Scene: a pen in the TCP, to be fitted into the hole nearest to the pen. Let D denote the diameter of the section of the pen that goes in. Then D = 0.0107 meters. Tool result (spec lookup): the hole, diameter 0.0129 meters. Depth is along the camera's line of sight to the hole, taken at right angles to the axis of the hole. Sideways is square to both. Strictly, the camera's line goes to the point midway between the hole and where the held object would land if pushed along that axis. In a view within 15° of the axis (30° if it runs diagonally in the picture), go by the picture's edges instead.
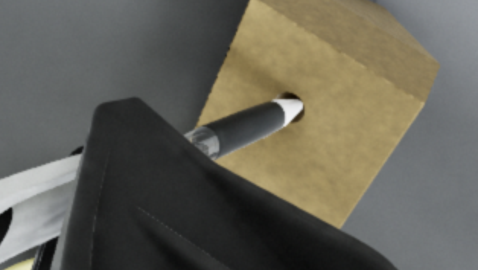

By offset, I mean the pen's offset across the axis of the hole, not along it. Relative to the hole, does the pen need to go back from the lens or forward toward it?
Back from the lens, 5 mm.

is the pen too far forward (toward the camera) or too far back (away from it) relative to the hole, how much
too far forward, 5 mm

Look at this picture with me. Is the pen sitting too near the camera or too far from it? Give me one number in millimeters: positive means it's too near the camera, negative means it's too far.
+5 mm

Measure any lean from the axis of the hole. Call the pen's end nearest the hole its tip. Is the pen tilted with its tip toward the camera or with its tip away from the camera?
It's tilted 4° with its tip away from the camera.

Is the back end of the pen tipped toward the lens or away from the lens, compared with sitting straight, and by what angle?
Toward the lens, 4°

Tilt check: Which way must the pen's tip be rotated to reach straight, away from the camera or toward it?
The tip must be rotated 4° toward the camera.

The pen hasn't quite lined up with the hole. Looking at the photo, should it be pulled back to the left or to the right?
It should be pulled back to the left.

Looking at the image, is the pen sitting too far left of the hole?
No

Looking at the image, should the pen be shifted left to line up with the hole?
Yes

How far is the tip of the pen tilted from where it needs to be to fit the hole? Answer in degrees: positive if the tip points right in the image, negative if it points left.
+12°

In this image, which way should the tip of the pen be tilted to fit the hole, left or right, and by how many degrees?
Left, 12 degrees
